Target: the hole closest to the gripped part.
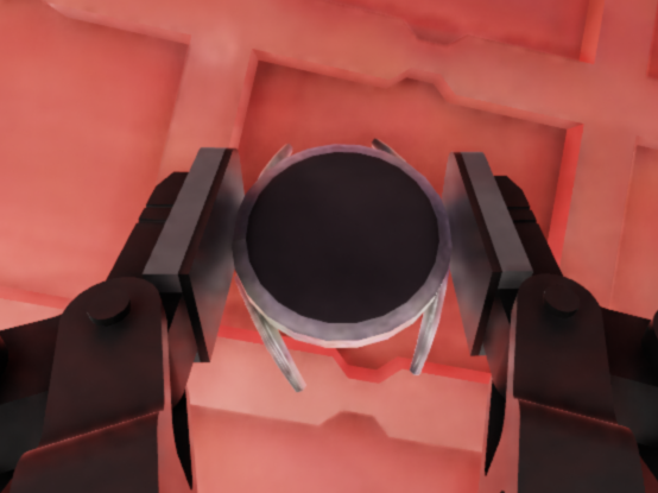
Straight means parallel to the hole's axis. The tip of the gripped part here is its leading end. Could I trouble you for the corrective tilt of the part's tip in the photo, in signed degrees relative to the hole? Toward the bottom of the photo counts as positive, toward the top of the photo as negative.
-31°
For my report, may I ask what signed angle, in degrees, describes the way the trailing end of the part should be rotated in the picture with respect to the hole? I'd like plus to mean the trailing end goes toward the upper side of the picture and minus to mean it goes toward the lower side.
-31°
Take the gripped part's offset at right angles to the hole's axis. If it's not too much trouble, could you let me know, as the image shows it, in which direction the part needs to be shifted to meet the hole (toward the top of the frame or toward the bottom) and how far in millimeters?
Toward the top of the frame, 6.0 mm
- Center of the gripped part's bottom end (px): (343, 250)
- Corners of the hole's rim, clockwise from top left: (254, 31), (587, 108), (535, 410), (180, 348)
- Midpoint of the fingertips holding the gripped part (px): (345, 196)
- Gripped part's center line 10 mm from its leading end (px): (344, 229)
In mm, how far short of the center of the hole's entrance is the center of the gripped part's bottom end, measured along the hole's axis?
Hard to tell from nearly end-on: roughly 11 to 25 mm. A look from the side would settle it.
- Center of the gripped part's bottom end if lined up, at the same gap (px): (402, 223)
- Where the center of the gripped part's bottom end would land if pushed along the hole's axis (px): (343, 245)
